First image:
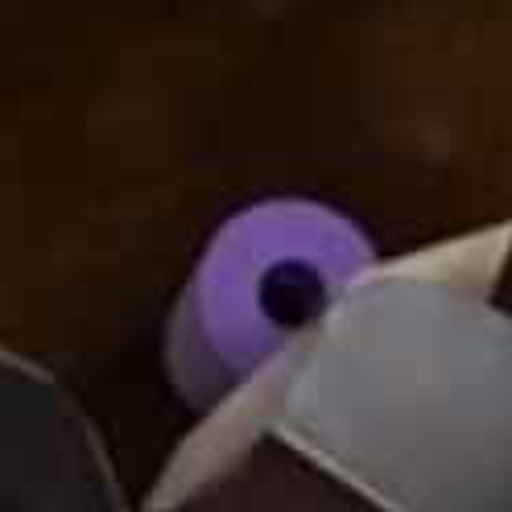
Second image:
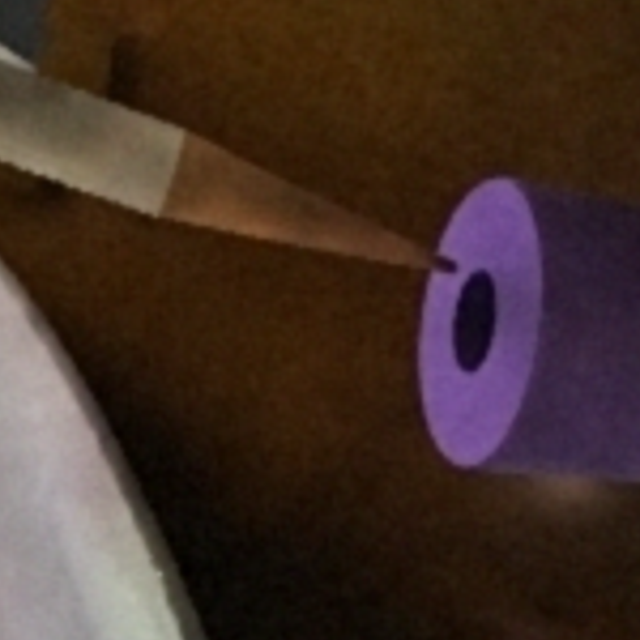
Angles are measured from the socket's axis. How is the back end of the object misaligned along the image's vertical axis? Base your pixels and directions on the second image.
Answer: Tilted up

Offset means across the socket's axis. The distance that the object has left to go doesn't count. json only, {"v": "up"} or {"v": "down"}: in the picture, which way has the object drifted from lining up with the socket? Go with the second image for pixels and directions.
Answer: {"v": "up"}
